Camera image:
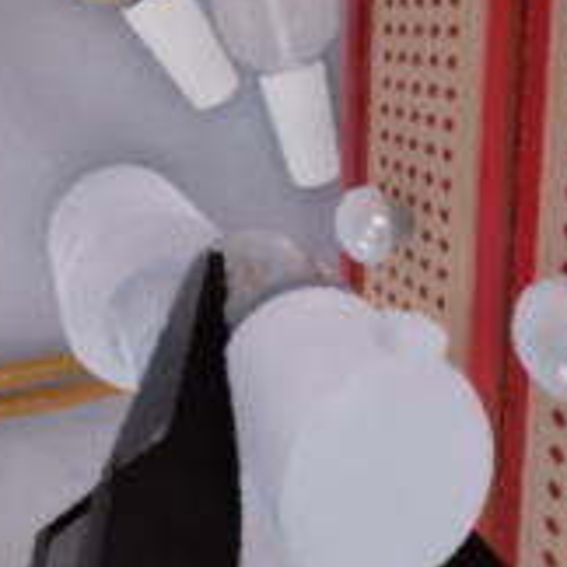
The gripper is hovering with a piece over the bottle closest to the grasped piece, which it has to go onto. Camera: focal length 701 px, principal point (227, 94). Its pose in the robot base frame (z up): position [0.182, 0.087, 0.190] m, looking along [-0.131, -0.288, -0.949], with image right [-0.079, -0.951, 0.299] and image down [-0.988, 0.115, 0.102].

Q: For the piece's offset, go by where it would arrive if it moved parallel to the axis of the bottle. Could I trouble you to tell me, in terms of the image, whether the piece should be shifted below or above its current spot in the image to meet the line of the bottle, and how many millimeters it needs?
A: Below, 14 mm
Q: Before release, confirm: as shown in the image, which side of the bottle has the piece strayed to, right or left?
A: Right
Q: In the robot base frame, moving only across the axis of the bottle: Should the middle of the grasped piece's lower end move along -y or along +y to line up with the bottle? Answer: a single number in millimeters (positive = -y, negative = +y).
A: -6
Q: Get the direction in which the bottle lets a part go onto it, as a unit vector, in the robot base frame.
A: [0.00, 0.00, -1.00]
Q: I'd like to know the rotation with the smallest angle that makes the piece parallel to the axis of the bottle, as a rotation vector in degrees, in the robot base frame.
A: [0, -1, 0]
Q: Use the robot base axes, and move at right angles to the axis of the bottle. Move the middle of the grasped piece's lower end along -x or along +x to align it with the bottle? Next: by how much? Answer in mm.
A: 14 mm -x
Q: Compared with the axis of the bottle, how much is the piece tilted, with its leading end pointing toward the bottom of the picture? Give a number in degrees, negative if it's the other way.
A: 1
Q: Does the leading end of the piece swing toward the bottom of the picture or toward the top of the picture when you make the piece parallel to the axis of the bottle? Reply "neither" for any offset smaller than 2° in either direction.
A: neither
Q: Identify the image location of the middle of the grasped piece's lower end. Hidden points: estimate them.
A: (242, 307)
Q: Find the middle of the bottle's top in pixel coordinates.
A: (189, 361)
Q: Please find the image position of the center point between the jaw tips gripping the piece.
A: (278, 283)
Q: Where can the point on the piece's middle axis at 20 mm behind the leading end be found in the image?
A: (292, 365)
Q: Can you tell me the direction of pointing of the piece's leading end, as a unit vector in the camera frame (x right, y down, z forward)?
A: [-0.30, -0.08, 0.95]
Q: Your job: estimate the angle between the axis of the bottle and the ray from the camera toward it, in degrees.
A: 30
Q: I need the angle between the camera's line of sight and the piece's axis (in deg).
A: 28
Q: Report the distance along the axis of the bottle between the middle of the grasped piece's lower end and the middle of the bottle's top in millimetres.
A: 13 mm
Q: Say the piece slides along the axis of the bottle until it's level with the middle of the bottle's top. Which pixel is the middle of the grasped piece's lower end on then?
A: (217, 277)
